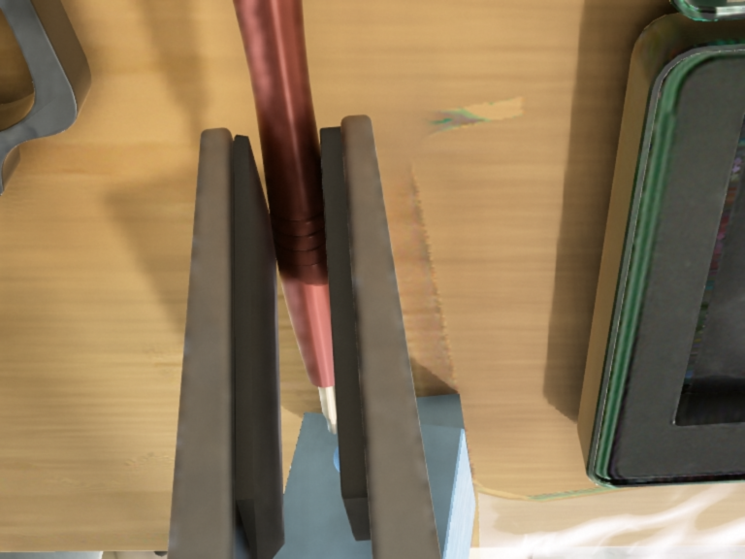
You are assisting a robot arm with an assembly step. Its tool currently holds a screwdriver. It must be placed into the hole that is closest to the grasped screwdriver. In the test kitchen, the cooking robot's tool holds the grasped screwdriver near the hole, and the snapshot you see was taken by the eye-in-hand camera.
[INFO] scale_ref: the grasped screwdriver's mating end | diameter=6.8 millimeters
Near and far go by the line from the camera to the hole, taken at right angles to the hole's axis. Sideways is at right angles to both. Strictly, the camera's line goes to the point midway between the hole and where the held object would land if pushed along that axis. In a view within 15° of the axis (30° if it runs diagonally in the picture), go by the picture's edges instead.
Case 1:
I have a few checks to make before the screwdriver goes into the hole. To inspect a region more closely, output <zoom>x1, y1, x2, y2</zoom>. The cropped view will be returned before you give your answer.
<zoom>230, 340, 430, 540</zoom>
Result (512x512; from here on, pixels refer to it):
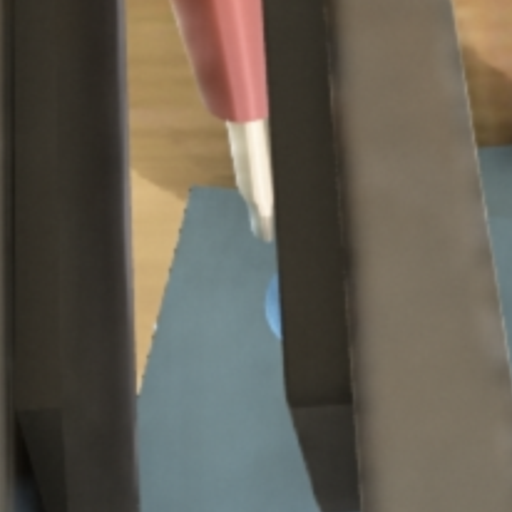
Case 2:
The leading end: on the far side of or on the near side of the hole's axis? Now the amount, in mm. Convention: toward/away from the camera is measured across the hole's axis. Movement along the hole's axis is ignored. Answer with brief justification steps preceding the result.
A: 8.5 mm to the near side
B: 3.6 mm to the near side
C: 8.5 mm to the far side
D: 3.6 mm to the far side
Leading end at [269, 244], hole at [320, 299]
Gap along the axis ≈ 5.2 mm
Pushed straight in, it lands at [281, 271]
Its miss has a component of 41.3 px to the far side
Scale that way ≈ 11.32 px/mm
Offset = 41.3 / 11.32 = 3.6 mm
Final answer: D
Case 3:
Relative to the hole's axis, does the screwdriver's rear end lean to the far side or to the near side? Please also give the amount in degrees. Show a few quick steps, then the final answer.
If it were straight, the screwdriver would be seen about 28° from end-on
It's seen about 36° from end-on
Its rear end leans 36 - 28 = 8° to the far side, so its leading end points to the near side
Final answer: Far side, 8°
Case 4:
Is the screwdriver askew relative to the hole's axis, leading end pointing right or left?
Left
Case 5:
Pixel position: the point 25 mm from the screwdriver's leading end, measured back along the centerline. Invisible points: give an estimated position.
[237, 38]
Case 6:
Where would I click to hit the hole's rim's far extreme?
[300, 252]
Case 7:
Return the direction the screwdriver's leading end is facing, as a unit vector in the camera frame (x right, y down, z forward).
[0.06, 0.71, 0.70]
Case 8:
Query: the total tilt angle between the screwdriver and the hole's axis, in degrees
11°
